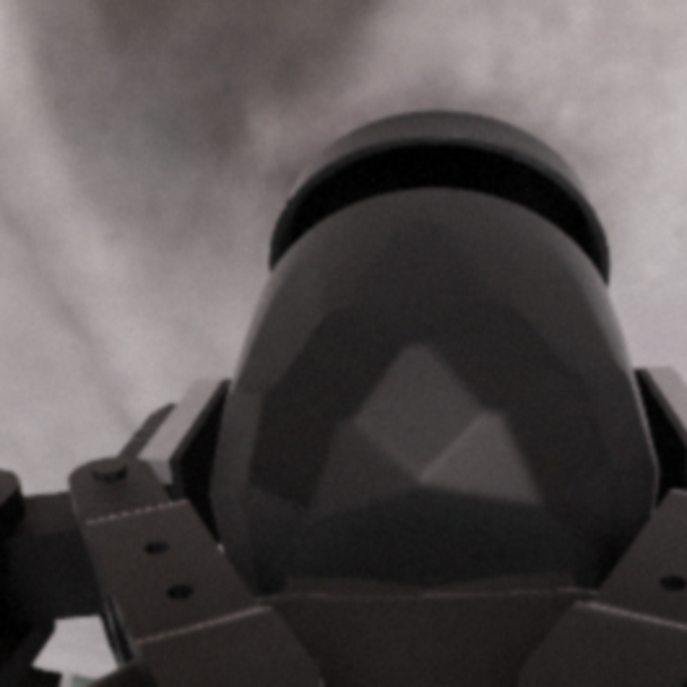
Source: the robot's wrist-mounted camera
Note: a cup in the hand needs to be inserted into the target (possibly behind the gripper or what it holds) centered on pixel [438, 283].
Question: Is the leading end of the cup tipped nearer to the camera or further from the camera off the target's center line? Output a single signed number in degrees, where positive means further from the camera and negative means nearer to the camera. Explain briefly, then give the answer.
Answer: If it were straight, the cup would be seen about 47° from end-on
It's seen about 32° from end-on
Its tail end leans 47 - 32 = 15° nearer to the camera, so its leading end points further from the camera
Final answer: 15
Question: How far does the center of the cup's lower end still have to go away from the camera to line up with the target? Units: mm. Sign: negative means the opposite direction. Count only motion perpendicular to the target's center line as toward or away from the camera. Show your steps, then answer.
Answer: Leading end at (435, 363), target at (438, 283)
Gap along the axis ≈ 34.8 mm
Pushed straight in, it lands at (438, 254)
Its miss has a component of 28.9 px nearer to the camera
Scale that way ≈ 3.2 px/mm
Offset = 28.9 / 3.2 = 9.0 mm
Final answer: 9.0
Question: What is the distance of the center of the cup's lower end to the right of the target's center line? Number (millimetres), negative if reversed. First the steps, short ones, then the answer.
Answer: Leading end at (435, 363), target at (438, 283)
Gap along the axis ≈ 34.8 mm
Pushed straight in, it lands at (438, 254)
Its miss has a component of 1.1 px to the left
Scale that way ≈ 4.21 px/mm
Offset = 1.1 / 4.21 = 0.3 mm
Final answer: -0.3
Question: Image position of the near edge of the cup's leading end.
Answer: (440, 187)
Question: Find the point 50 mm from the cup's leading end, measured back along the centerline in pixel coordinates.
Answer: (435, 532)
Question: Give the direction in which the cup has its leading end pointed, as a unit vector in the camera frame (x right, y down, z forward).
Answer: [0.00, -0.38, 0.92]
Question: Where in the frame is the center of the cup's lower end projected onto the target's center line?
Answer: (435, 392)
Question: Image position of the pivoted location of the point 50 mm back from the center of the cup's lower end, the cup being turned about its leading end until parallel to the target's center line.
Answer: (427, 582)
